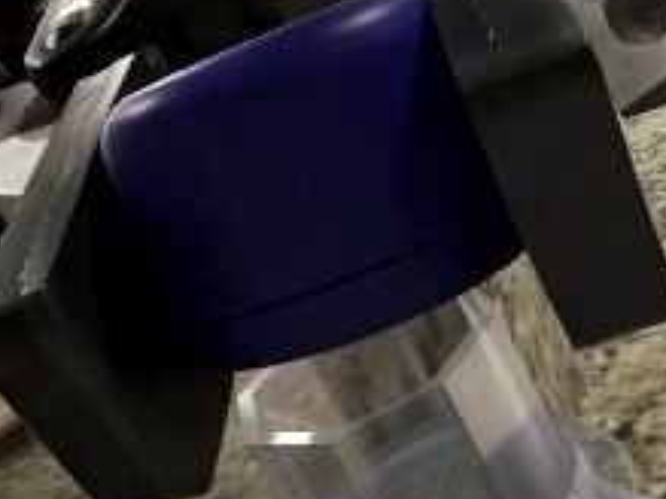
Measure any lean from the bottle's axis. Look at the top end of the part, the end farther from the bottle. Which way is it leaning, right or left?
Right
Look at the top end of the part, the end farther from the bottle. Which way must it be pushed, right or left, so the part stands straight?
Left
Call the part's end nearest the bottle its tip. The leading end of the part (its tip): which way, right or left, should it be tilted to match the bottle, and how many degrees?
Right, 6°
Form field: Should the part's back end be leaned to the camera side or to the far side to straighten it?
The back end should be leaned 8° to the camera side.
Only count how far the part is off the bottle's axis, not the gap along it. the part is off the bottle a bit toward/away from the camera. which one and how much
toward, 1.5 mm
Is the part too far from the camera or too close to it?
Too close to the camera, by 1.5 mm.
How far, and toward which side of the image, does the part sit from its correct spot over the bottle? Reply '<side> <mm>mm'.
right 3.0mm
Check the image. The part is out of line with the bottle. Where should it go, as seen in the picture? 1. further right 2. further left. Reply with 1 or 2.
2
